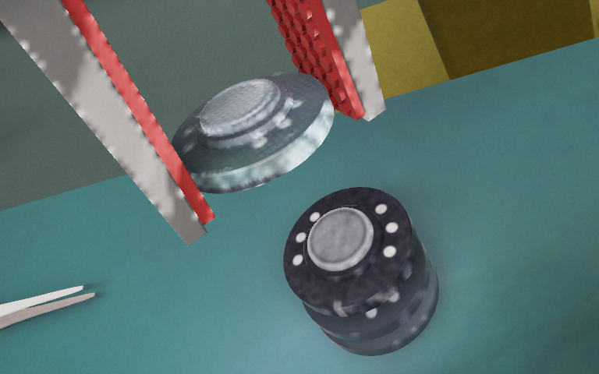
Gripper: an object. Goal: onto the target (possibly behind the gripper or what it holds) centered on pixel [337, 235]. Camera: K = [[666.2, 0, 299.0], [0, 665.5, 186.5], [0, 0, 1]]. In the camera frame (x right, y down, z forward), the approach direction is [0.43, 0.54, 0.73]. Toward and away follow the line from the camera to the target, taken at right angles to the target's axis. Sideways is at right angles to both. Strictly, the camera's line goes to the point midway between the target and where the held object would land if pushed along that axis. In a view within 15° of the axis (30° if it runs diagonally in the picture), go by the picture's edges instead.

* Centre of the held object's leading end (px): (255, 138)
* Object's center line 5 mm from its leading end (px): (246, 120)
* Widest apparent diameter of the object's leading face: 167 px
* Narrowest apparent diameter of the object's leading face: 84 px
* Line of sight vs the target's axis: 38°
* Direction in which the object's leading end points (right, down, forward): [0.35, 0.74, 0.57]
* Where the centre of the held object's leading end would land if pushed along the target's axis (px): (327, 227)
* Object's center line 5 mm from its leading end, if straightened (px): (244, 124)

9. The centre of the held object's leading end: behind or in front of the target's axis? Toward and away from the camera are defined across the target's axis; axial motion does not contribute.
Behind

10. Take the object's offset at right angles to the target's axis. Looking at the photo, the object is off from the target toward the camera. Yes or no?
No

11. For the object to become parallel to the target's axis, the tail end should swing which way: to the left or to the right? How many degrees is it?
Left, 11°

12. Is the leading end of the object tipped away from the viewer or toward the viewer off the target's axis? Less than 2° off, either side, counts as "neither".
Toward
